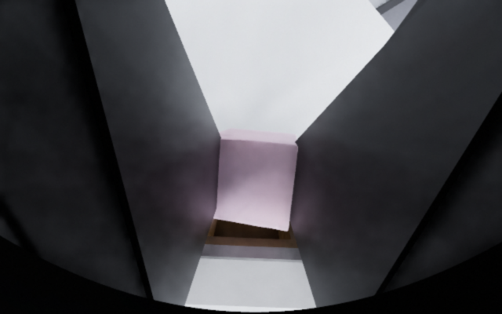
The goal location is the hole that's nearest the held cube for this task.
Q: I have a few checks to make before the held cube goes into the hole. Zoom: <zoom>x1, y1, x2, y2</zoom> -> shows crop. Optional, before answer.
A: <zoom>150, 90, 340, 280</zoom>
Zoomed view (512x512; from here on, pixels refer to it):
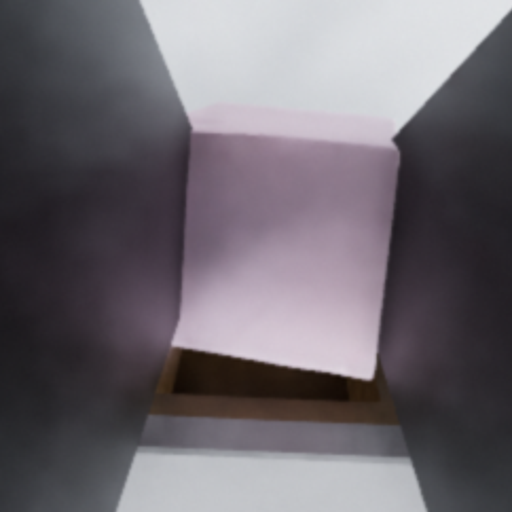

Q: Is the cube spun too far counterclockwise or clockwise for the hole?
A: Clockwise

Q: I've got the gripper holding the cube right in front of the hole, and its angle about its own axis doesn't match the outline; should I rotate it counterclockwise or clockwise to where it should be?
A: Rotate it 11° counterclockwise.

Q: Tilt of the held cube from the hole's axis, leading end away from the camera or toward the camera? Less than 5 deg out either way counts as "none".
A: Toward

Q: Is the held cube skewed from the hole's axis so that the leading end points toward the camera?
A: Yes

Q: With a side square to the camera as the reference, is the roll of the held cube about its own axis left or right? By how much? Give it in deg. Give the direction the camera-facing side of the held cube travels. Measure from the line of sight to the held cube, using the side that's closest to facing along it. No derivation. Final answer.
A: Left, 8 deg

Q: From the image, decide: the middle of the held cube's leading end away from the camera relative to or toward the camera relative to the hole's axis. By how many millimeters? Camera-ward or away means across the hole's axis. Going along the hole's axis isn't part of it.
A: Toward, 0.5 mm

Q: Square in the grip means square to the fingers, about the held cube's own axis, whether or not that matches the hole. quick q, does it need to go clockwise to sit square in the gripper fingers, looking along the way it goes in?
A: no

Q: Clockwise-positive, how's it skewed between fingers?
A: +11°
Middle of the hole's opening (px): (266, 323)
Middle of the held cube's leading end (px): (275, 310)
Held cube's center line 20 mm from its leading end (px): (284, 203)
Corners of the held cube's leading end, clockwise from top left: (209, 260), (374, 284), (375, 384), (144, 344)
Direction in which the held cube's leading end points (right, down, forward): [-0.07, 0.96, 0.25]
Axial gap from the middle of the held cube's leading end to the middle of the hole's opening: 3.5 mm
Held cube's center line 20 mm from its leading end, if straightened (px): (282, 209)
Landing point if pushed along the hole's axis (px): (274, 326)
